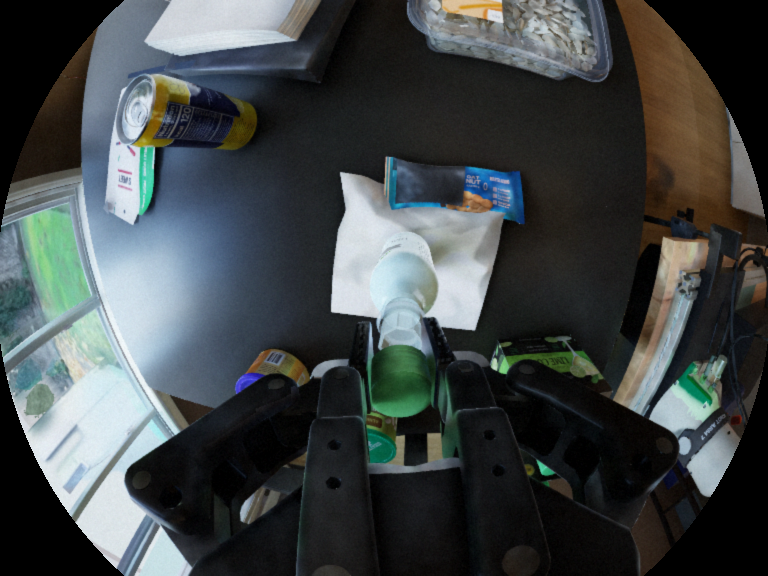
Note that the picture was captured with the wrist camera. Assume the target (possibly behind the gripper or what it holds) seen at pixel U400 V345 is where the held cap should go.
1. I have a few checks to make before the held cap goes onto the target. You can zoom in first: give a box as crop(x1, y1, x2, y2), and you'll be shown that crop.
crop(330, 300, 460, 430)
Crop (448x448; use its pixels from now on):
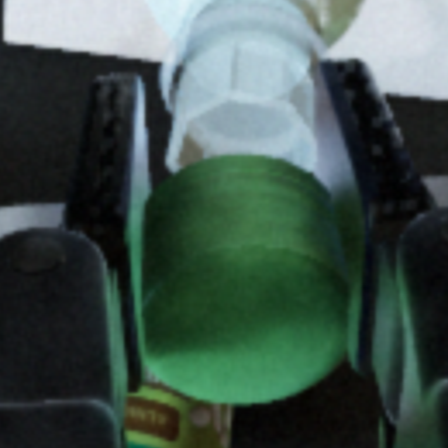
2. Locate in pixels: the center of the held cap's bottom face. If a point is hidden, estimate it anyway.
(238,238)
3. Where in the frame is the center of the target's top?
(242,155)
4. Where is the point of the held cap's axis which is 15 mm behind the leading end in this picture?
(245,321)
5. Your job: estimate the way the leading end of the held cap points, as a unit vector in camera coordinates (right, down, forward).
[0.00, -0.36, 0.93]
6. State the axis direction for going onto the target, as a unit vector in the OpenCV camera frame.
[0.09, -0.38, 0.92]
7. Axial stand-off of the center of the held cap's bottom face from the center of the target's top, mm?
13 mm
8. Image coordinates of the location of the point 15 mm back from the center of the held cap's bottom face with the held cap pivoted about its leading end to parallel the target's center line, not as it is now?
(232,323)
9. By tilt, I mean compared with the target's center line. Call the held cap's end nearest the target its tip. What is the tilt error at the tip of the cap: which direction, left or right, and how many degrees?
Left, 5.5°
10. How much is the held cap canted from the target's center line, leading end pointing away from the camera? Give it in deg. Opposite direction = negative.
+1.4
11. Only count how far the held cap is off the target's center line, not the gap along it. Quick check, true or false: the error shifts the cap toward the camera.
False
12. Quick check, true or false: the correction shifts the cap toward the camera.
True
